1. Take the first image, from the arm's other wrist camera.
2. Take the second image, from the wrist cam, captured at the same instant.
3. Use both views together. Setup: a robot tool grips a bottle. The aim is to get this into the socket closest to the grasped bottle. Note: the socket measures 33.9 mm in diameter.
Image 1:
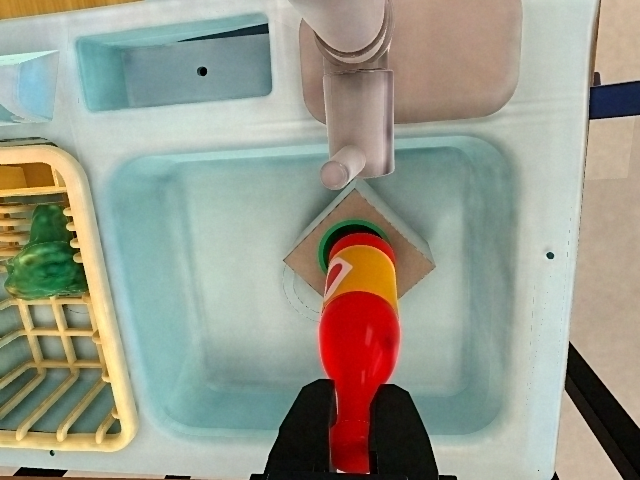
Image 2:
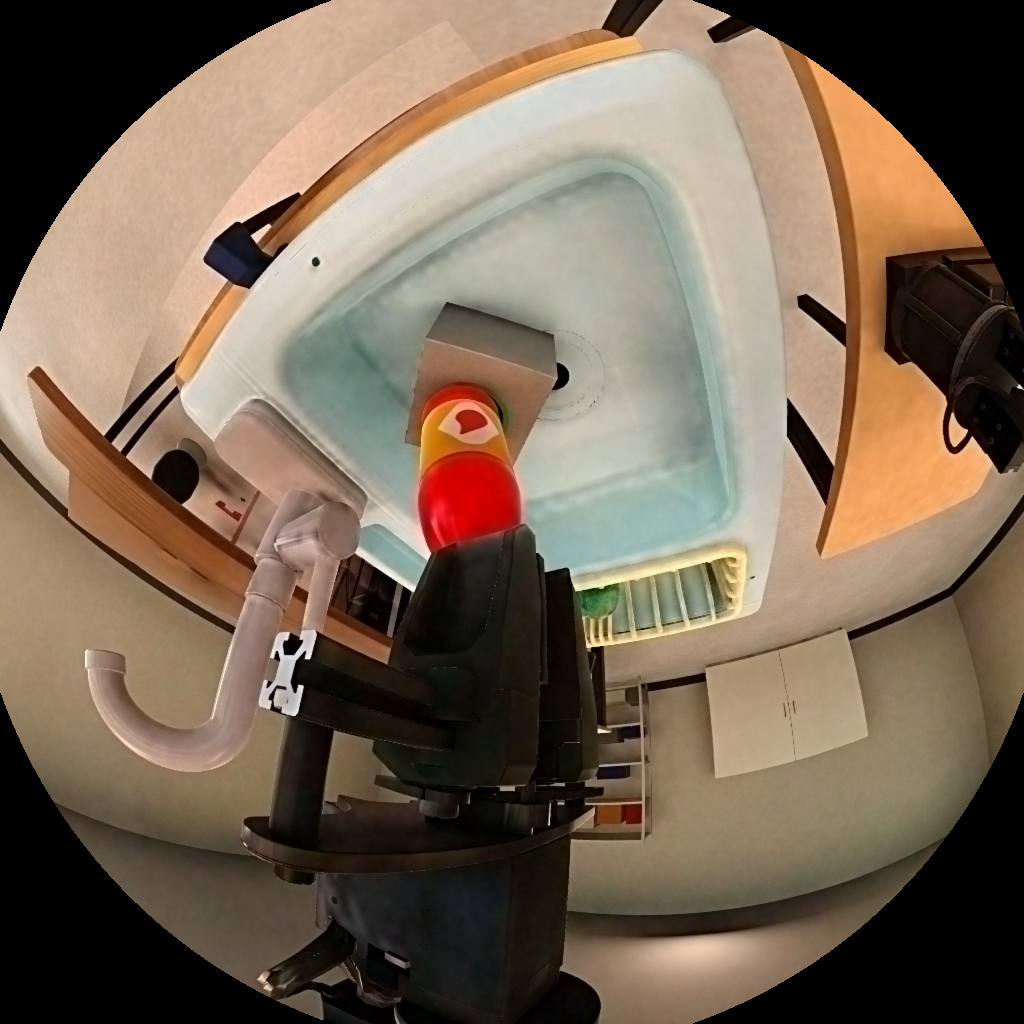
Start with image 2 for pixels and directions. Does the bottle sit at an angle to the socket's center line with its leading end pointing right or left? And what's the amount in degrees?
Left, 9.9°

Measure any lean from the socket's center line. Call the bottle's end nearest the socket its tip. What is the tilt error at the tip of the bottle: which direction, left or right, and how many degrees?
Left, 9.9°

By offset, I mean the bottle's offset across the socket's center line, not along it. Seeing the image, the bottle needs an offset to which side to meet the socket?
The right

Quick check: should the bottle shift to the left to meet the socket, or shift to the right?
It should shift to the right.
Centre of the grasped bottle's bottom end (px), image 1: (361, 259)
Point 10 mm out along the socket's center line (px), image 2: (462, 432)
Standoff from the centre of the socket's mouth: 4.8 mm
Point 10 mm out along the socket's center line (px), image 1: (354, 262)

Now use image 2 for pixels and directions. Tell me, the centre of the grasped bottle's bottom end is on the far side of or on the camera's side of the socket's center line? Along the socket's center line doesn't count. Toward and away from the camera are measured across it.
Camera's side
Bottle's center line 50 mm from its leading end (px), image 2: (468, 494)
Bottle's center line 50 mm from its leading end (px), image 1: (359, 326)
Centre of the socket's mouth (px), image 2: (465, 418)
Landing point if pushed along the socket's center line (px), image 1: (362, 256)
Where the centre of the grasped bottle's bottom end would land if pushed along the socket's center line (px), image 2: (462, 412)
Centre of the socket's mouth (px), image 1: (355, 255)
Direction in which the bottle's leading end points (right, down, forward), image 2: [-0.16, -0.69, 0.70]
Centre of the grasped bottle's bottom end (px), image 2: (460, 418)

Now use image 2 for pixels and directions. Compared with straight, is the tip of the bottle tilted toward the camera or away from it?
The tip is tilted 10.3° away from the camera.
